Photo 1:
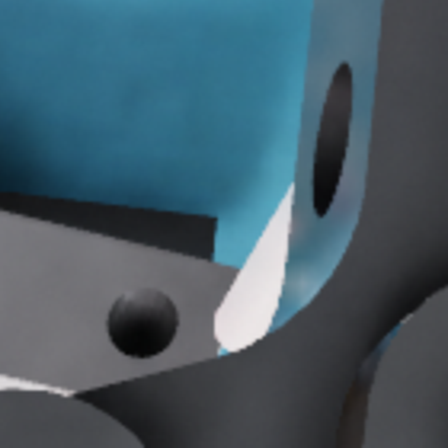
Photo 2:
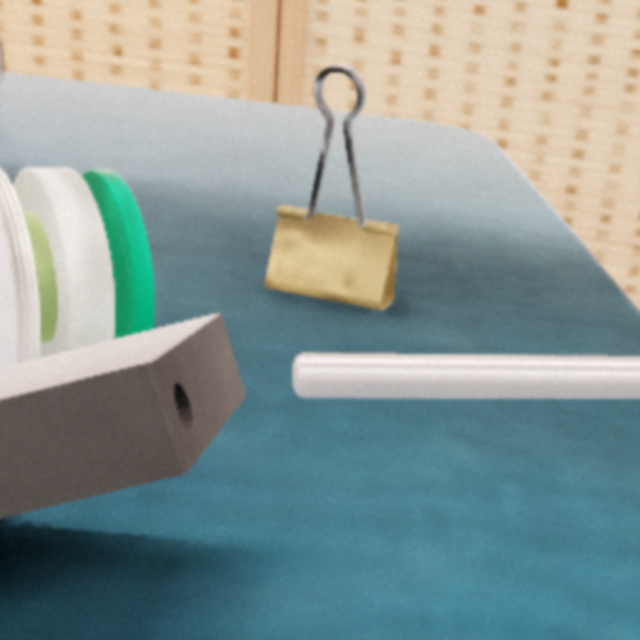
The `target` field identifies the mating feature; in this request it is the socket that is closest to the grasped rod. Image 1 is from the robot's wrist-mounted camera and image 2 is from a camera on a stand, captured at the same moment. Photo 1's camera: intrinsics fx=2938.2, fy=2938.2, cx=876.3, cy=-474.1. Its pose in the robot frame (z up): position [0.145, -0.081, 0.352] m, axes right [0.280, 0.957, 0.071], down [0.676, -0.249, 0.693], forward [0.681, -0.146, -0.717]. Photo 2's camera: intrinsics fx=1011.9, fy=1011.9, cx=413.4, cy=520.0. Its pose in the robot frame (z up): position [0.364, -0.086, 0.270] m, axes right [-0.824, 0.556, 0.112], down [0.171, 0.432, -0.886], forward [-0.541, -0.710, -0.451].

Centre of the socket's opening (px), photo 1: [142, 322]
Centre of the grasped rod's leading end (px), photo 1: [242, 329]
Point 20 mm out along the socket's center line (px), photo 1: [160, 268]
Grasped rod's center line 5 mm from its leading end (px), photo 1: [258, 301]
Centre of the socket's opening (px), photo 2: [183, 407]
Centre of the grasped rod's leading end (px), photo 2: [295, 375]
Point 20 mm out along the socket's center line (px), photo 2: [363, 362]
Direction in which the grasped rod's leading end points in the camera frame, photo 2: [-1.00, -0.02, 0.08]
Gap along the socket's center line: 13.7 mm
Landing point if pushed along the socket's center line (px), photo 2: [164, 407]
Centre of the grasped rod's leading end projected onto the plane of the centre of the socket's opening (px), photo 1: [225, 363]
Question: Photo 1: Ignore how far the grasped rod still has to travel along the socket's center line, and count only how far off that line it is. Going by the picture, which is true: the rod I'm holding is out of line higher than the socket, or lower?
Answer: lower
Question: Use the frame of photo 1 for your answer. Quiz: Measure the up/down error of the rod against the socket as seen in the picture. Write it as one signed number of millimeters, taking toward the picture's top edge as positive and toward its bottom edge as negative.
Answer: -2.7 mm
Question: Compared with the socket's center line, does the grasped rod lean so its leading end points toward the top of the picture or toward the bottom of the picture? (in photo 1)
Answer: Down
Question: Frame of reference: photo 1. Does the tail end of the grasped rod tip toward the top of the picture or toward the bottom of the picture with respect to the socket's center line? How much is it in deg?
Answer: Up, 12°
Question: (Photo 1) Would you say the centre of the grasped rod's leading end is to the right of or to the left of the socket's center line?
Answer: Right
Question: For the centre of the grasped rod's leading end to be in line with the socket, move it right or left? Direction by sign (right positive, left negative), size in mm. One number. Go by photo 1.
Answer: -6.5
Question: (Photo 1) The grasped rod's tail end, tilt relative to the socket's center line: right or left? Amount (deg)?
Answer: Right, 7°
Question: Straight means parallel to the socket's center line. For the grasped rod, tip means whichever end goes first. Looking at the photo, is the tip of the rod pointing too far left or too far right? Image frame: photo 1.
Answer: It's pointing too far left.
